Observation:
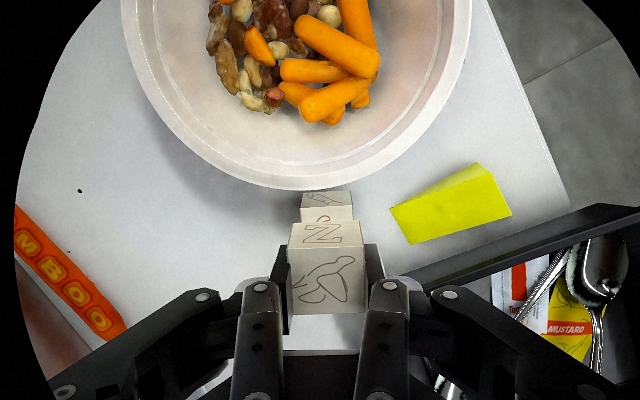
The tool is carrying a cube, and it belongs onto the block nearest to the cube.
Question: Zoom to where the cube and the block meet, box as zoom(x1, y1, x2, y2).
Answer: zoom(250, 160, 420, 330)
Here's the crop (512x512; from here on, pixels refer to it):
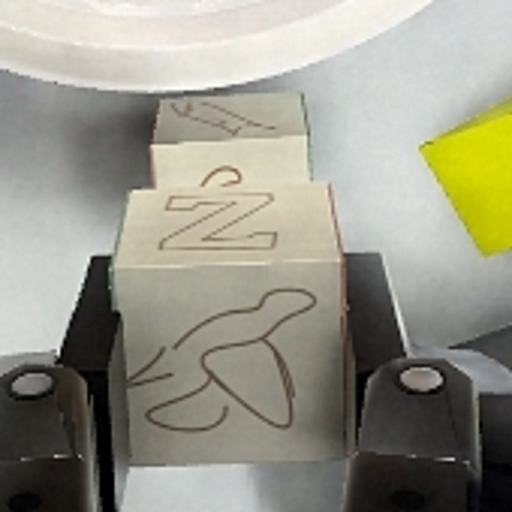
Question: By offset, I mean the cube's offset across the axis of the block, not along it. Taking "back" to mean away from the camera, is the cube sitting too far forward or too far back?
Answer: too far forward
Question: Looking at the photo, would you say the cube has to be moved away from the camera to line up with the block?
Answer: Yes
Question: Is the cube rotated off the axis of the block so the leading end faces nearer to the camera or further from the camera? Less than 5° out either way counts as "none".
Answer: none
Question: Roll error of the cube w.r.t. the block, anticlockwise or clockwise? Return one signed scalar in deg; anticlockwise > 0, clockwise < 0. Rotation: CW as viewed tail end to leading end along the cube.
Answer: -1
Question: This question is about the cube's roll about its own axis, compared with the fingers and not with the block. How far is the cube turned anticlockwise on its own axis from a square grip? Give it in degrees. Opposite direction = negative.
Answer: +1
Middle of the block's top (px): [234, 212]
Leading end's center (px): [233, 274]
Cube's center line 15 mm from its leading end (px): [232, 318]
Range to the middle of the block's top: 24.7 cm
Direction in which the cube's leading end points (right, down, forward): [0.02, -0.30, 0.95]
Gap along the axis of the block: 48.5 mm
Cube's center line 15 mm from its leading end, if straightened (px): [232, 318]
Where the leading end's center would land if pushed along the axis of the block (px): [234, 167]
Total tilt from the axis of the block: 0°
